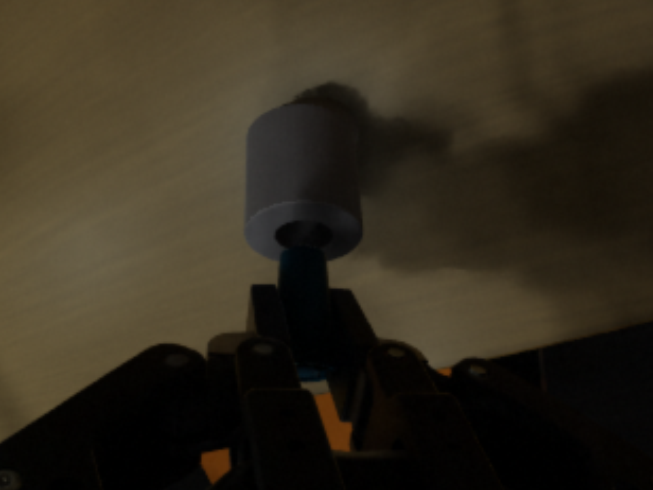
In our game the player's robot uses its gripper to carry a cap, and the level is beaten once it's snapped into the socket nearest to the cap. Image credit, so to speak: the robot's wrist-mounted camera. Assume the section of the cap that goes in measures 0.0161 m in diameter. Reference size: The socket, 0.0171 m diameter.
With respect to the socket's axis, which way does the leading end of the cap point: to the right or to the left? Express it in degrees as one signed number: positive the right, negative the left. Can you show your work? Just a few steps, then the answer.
Leading end at [303, 256]
30 mm back along its center line: [303, 354]
If it were straight, that would be at [304, 353]
The difference has a component of 0.9 px to the left
At about 3.68 px/mm, that's 0.9 / 3.68 = 0.2 mm
Its rear end leans asin(0.2 / 30) = 0° that way
=> 0

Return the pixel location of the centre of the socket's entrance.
[303, 236]

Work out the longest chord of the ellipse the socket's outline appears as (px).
58 px

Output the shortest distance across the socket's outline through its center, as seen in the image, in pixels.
30 px

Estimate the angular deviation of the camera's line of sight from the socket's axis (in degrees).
59°

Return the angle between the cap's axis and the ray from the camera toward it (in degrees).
62°

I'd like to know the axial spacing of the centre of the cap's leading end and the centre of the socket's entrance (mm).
5.7 mm

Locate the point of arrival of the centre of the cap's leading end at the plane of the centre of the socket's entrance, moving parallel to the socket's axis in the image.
[302, 239]

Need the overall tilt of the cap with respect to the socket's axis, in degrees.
1°
